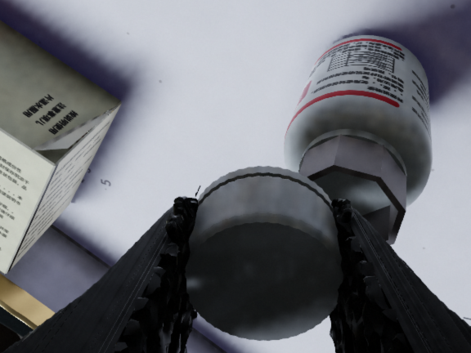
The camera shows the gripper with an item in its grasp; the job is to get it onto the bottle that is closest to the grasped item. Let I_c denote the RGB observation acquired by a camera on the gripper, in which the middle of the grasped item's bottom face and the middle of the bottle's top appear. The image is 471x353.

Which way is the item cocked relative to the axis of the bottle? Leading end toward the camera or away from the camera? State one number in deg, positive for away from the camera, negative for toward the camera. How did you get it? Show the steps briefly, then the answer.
If it were straight, the item would be seen about 46° from end-on
It's seen about 40° from end-on
Its back end leans 46 - 40 = 6° toward the camera, so its leading end points away from the camera
=> 6
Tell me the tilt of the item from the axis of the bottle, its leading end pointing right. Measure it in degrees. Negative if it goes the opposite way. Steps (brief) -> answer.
Leading end at [264, 226]
10 mm back along its center line: [263, 262]
If it were straight, that would be at [250, 264]
The difference has a component of 12.3 px right
At about 5.42 px/mm, that's 12.3 / 5.42 = 2.3 mm
Its back end leans asin(2.3 / 10) = 13° that way, so its leading end points left
=> -13
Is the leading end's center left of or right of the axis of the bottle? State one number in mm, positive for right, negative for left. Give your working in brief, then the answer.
Leading end at [264, 226], bottle at [345, 212]
Gap along the axis ≈ 8.7 mm
Pushed straight on, it lands at [274, 198]
Its miss has a component of 72.0 px left
Scale that way ≈ 4.73 px/mm
Offset = 72.0 / 4.73 = 15.2 mm
=> -15.2
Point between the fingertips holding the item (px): [264, 224]
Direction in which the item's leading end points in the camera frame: [0.03, -0.40, 0.92]
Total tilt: 15°
